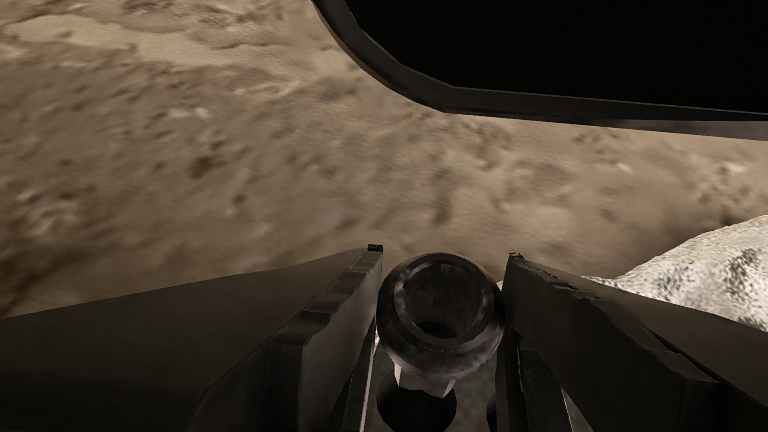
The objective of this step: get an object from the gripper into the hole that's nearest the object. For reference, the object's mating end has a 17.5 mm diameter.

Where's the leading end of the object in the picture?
(428, 355)
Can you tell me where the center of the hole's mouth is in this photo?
(416, 400)
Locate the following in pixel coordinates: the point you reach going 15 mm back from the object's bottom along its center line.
(435, 328)
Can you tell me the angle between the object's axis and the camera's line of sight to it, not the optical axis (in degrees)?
19.3°
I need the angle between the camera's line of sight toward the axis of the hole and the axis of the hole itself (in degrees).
29.8°
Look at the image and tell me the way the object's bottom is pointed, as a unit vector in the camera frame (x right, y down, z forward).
[-0.02, 0.53, 0.85]
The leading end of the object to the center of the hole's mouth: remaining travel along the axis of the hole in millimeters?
22.4 mm
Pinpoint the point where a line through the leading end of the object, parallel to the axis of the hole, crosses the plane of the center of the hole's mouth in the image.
(414, 410)
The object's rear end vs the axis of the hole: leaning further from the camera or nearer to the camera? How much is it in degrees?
nearer, 14.6°
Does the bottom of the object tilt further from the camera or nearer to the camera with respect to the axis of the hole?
further
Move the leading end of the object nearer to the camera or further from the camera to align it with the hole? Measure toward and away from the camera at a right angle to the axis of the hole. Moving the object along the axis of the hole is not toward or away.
further
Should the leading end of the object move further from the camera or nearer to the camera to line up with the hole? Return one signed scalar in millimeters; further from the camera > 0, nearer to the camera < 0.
+2.7
